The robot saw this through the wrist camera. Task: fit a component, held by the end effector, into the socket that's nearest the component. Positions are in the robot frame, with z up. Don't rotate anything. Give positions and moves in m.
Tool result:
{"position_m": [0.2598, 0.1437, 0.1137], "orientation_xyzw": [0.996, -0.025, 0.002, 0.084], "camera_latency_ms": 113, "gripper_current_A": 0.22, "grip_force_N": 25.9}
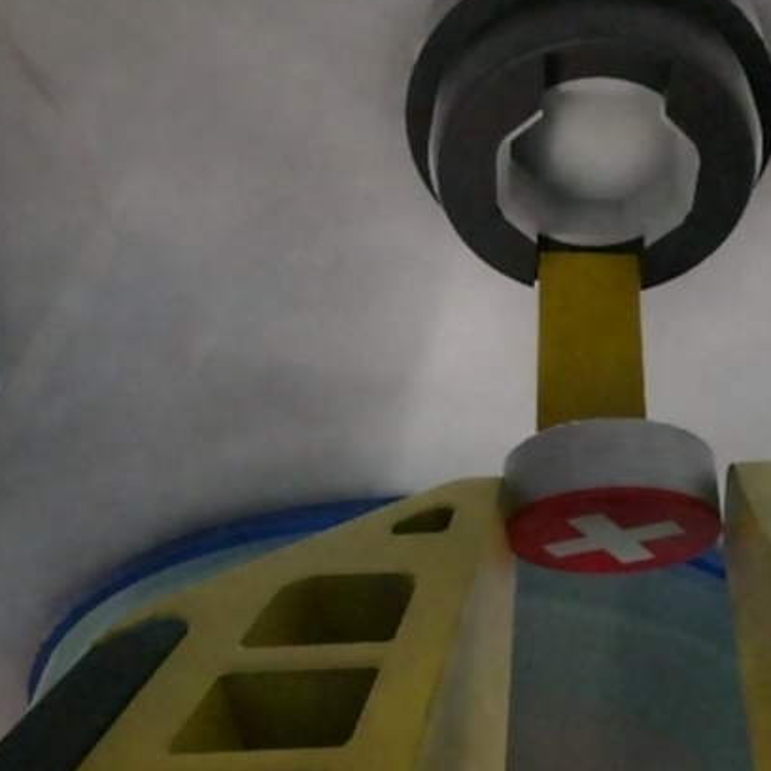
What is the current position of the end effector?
[0.2598, 0.1437, 0.1137]

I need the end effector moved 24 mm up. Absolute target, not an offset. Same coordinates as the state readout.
[0.2598, 0.1437, 0.1377]
